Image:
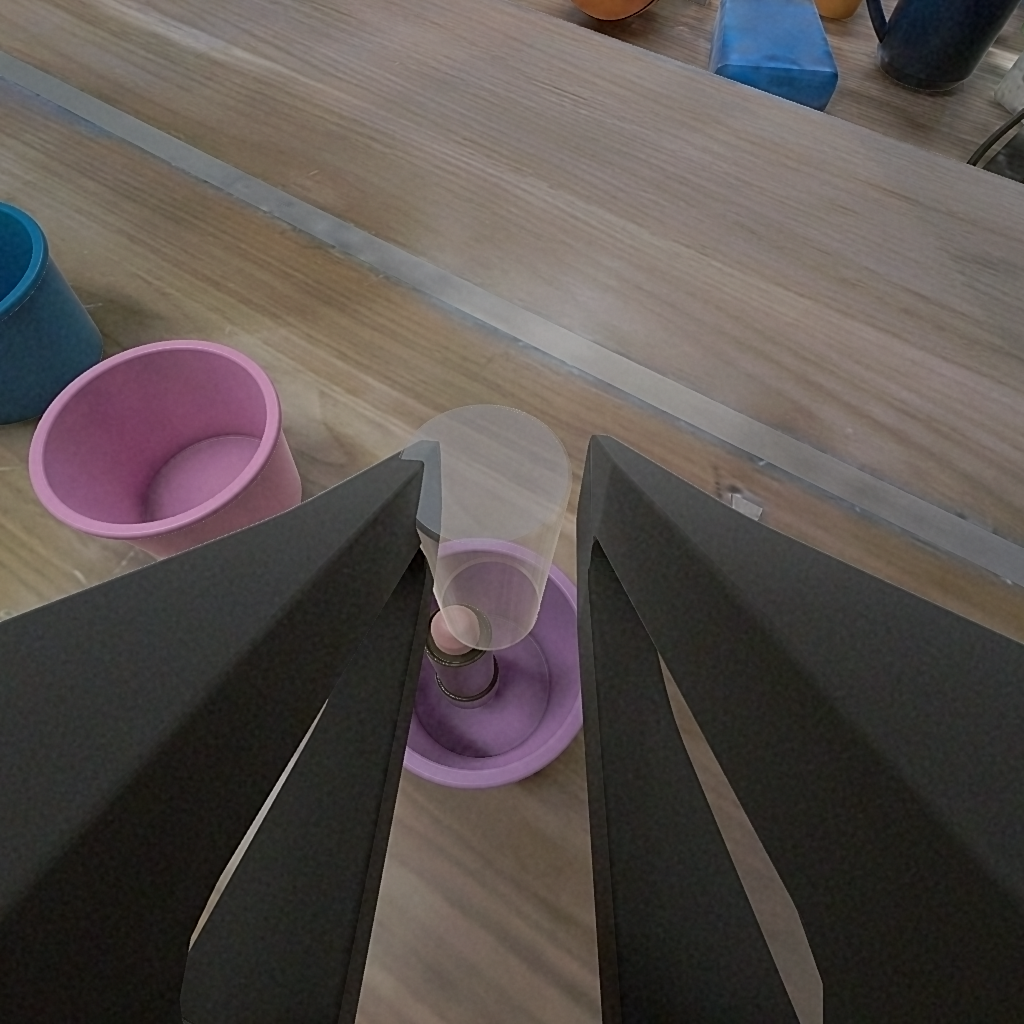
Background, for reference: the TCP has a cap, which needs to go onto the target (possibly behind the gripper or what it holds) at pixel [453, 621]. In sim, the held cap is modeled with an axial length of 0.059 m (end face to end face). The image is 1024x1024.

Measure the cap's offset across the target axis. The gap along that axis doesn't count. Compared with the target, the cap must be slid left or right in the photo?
Left

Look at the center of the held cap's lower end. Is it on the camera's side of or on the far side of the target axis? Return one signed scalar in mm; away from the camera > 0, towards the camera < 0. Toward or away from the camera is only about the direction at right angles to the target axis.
1

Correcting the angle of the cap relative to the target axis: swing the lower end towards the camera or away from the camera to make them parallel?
Towards

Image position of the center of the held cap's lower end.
(490,604)

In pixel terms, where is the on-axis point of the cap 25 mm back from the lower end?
(490,566)

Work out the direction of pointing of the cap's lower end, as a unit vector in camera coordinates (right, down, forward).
[-0.04, 0.41, 0.91]

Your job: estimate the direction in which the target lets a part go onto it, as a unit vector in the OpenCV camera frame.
[-0.03, 0.45, 0.89]

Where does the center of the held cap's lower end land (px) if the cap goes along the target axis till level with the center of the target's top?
(490,610)

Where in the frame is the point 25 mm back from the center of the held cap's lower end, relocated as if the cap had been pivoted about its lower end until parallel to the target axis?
(490,559)
